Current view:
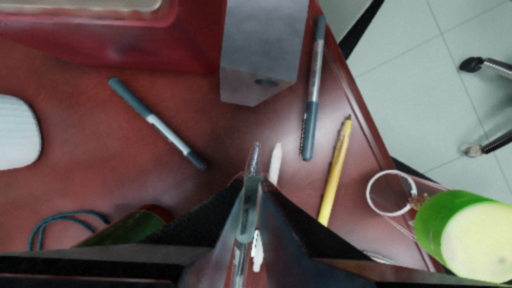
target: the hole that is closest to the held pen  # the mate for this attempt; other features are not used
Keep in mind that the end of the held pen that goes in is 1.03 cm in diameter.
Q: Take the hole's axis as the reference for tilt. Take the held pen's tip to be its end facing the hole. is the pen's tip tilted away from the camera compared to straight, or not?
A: no
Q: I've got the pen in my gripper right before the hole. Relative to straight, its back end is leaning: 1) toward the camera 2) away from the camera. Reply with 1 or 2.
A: 2
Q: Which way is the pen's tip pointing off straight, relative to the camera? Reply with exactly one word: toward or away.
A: toward
